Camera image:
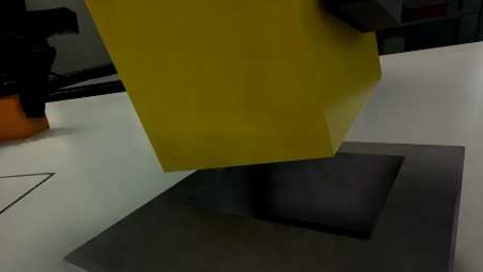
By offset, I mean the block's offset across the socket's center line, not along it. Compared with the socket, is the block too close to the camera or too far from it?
Too far

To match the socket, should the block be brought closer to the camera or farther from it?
Closer

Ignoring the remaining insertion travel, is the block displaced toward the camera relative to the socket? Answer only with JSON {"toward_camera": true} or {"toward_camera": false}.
{"toward_camera": false}

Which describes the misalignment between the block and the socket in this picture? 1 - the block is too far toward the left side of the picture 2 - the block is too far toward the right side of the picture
1

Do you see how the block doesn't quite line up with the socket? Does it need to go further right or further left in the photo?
It needs to go further right.

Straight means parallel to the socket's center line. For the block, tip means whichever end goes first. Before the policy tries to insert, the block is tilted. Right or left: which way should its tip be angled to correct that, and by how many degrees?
Left, 13 degrees

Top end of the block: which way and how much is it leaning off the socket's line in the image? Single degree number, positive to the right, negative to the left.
-13°
